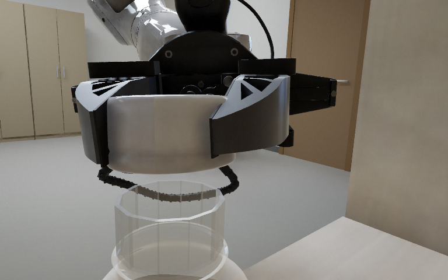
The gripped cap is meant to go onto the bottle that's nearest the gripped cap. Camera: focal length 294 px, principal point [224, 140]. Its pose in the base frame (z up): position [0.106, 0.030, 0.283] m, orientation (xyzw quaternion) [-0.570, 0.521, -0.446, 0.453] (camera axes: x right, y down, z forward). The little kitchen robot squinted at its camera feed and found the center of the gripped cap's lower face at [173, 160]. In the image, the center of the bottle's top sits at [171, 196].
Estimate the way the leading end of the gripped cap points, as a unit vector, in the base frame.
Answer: [-0.08, -0.06, -1.00]
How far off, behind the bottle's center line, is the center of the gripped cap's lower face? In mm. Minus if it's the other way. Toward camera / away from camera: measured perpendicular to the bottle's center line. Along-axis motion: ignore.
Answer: 1.9
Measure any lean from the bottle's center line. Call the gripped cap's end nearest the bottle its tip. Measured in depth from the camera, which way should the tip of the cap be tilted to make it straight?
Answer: Away from the camera
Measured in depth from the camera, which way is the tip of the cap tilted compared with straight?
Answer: Toward the camera
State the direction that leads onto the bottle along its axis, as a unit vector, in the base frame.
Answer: [0.00, 0.00, -1.00]
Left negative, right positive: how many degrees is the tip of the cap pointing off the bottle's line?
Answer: 2.2°
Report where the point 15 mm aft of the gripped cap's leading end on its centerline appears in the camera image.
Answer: [171, 114]
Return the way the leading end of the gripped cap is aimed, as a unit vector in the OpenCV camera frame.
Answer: [0.02, 0.99, 0.11]
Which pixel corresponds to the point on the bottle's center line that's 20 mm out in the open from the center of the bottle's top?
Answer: [171, 137]
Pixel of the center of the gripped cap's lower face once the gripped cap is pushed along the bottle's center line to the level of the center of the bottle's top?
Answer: [172, 194]
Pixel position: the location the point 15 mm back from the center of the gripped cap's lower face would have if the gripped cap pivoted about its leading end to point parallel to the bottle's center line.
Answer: [173, 114]
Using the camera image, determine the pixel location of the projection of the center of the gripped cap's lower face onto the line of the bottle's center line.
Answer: [171, 162]
